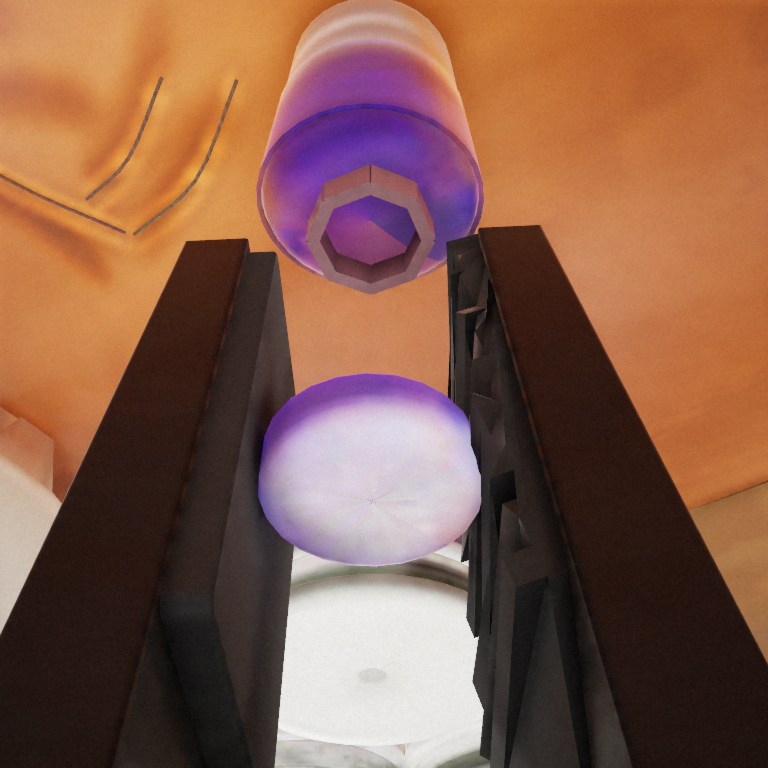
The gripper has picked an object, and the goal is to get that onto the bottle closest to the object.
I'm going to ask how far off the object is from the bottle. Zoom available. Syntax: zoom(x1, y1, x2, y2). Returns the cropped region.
zoom(120, 40, 590, 510)
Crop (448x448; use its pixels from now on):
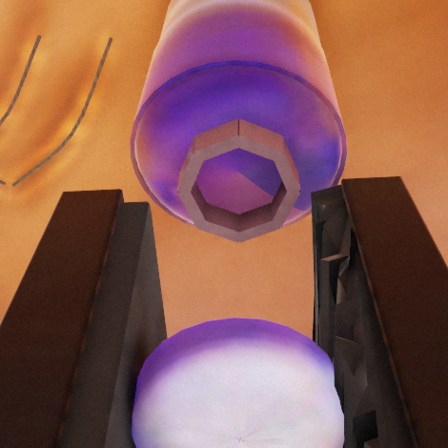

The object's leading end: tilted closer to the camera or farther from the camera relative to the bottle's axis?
Farther

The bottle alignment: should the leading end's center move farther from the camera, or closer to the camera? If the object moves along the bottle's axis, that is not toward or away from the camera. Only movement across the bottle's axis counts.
Closer

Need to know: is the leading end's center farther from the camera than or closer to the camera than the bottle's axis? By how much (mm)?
Farther, 4.6 mm

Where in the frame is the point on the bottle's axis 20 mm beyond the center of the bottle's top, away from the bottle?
(238, 305)

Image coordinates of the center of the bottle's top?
(238, 191)

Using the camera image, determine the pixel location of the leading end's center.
(238, 385)

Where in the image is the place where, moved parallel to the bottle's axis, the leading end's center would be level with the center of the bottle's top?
(238, 226)

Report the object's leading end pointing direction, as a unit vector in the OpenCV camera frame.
[-0.03, -0.57, 0.82]

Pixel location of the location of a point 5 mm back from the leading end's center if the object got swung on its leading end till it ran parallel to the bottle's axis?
(238, 427)

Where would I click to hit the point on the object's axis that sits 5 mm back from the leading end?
(239, 423)

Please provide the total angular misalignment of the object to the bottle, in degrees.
6.0 deg
